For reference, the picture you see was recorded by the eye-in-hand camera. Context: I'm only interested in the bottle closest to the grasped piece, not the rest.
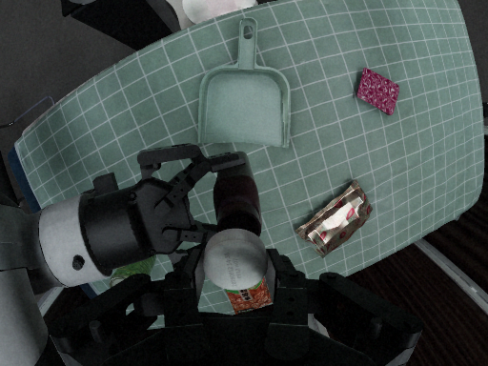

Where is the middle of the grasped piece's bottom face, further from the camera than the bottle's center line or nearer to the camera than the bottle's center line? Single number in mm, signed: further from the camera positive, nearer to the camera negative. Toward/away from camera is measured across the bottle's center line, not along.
3

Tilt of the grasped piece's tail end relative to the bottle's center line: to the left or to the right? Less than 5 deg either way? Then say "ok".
ok

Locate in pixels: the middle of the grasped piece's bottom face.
[235, 254]

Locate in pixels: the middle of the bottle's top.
[239, 230]

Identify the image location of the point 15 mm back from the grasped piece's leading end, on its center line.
[235, 268]

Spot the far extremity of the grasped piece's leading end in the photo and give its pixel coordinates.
[236, 276]

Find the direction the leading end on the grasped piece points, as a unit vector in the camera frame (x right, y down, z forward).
[-0.03, -0.33, 0.94]

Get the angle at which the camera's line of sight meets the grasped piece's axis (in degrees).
36.8 deg

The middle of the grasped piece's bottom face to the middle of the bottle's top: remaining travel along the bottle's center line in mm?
27 mm

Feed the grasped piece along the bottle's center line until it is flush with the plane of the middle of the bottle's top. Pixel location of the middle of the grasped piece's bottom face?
[234, 234]

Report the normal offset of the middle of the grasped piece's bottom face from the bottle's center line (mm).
5 mm
